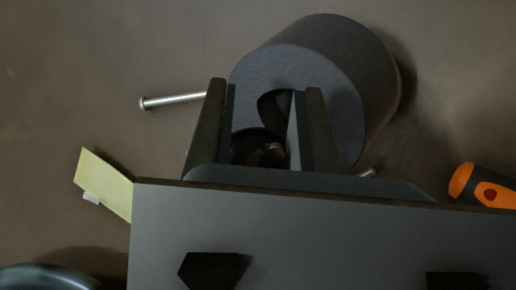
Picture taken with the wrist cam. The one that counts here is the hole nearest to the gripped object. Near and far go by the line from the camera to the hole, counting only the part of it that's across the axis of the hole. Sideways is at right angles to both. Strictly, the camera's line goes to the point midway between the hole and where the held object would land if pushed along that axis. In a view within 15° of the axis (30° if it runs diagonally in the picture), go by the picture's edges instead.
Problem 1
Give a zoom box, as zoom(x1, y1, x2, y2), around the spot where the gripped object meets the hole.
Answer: zoom(190, 40, 380, 230)
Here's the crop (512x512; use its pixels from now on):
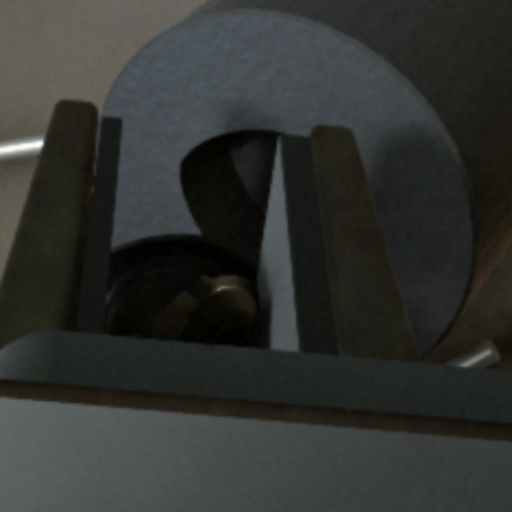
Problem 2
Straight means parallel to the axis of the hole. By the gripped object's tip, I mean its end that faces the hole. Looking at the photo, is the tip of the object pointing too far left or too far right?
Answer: It's pointing too far left.
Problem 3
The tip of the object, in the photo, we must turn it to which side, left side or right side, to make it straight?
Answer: right
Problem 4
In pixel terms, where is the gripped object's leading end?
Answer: (180,309)
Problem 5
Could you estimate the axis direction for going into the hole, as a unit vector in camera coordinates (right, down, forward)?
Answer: [0.46, -0.46, 0.76]
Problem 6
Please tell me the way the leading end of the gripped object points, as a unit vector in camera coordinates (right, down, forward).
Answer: [0.06, -0.61, 0.79]
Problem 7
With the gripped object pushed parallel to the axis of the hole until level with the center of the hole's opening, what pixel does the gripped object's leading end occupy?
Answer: (274,214)
